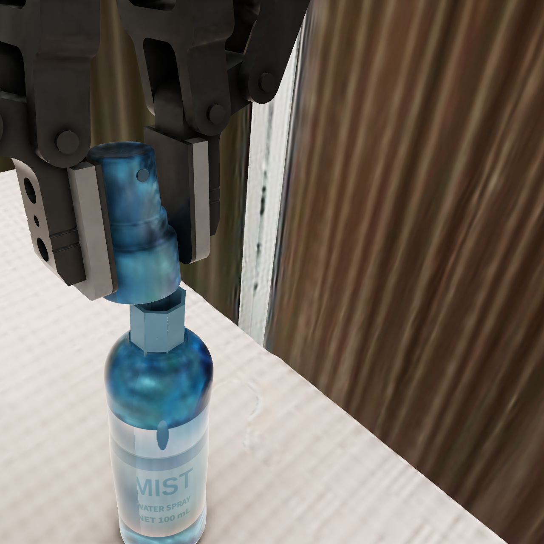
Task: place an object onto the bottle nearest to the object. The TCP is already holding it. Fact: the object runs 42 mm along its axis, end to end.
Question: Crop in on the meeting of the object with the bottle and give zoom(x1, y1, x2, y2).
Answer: zoom(0, 90, 300, 390)
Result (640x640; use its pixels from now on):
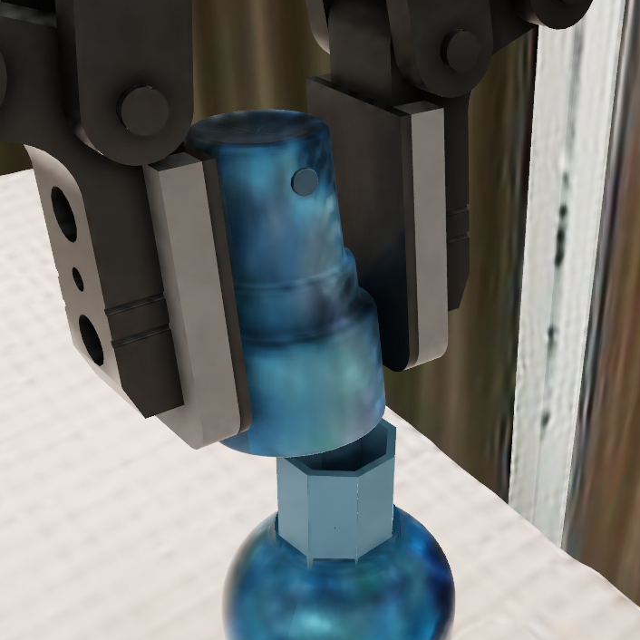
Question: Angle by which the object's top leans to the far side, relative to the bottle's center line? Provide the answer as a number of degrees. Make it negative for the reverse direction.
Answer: 6.6
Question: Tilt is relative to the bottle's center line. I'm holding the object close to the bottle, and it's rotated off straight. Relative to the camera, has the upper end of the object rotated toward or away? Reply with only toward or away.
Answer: away
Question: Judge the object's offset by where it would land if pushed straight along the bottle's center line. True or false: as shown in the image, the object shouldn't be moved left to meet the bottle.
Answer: True
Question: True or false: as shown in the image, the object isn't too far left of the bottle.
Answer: False
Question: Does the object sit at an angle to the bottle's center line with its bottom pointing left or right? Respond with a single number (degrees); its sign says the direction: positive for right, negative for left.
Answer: 3.4
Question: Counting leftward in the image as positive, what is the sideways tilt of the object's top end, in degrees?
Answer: 3.4°
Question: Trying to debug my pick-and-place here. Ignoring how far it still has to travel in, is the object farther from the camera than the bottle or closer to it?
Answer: Closer
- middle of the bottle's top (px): (337, 438)
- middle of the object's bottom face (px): (296, 415)
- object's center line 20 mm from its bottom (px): (283, 285)
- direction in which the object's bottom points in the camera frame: [-0.03, 0.87, 0.49]
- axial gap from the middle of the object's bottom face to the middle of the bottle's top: 11.7 mm
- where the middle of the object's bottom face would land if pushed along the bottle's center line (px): (299, 478)
